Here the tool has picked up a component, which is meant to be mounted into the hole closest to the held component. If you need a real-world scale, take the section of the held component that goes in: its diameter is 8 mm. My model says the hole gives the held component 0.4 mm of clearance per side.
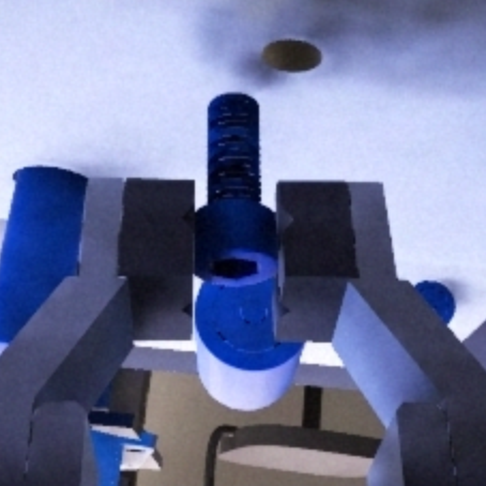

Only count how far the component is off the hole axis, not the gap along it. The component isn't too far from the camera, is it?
Yes, it is.
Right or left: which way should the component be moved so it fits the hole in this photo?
right
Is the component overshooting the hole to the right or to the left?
left
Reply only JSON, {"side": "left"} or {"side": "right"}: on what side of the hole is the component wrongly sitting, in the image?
{"side": "left"}
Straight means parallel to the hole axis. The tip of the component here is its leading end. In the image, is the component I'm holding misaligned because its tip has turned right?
No
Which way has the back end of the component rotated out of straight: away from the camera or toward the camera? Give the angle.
Toward the camera, 7°
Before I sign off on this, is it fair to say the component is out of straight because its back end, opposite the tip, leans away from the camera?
No
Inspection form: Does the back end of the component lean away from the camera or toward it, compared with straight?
The back end leans 7° toward the camera.
